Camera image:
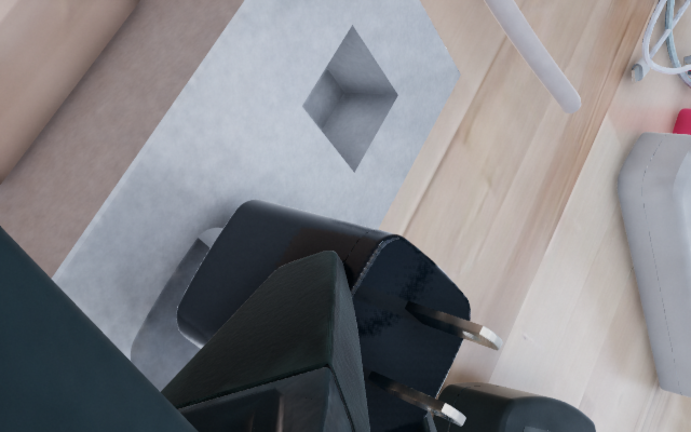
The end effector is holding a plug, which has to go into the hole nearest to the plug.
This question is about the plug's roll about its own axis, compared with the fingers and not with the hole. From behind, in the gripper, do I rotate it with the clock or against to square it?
with
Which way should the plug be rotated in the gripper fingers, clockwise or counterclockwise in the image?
Clockwise
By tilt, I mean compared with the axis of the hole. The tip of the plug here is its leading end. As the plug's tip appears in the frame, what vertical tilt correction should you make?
Tip tilted down
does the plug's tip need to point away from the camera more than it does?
no
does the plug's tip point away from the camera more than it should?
yes
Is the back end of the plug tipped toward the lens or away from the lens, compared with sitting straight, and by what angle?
Toward the lens, 5°
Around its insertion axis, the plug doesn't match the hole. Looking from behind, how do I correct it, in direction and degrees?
Clockwise by 4°
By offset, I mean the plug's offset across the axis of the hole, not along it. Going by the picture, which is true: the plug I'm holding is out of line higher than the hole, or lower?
higher
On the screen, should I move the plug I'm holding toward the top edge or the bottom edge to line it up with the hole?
bottom
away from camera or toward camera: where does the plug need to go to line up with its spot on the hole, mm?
toward camera, 1.5 mm
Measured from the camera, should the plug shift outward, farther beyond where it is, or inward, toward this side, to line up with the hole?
Inward
